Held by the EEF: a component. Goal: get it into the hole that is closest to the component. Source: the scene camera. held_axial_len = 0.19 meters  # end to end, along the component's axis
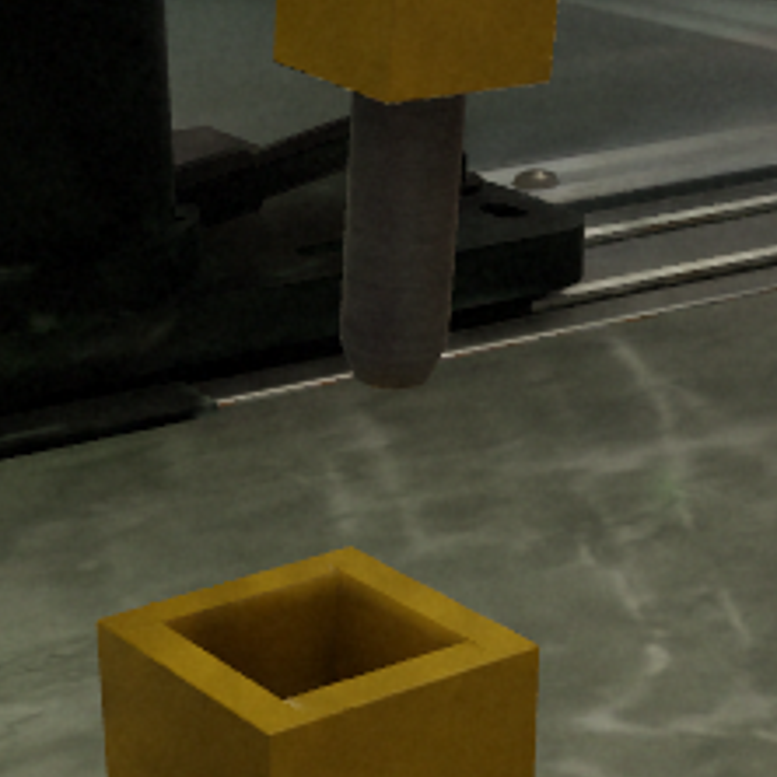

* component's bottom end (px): (391, 378)
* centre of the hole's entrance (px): (313, 631)
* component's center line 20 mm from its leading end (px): (408, 102)
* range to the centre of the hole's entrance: 18.0 cm
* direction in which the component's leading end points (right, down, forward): [-0.02, 0.85, 0.53]
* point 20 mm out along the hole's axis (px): (308, 391)
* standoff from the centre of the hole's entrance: 22 mm
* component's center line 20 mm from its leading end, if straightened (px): (391, 101)
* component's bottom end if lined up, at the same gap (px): (308, 370)
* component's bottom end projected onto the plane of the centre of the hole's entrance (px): (391, 642)

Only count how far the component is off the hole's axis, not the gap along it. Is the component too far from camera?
No

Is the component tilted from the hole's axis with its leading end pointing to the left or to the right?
left

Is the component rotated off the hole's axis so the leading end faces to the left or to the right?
left
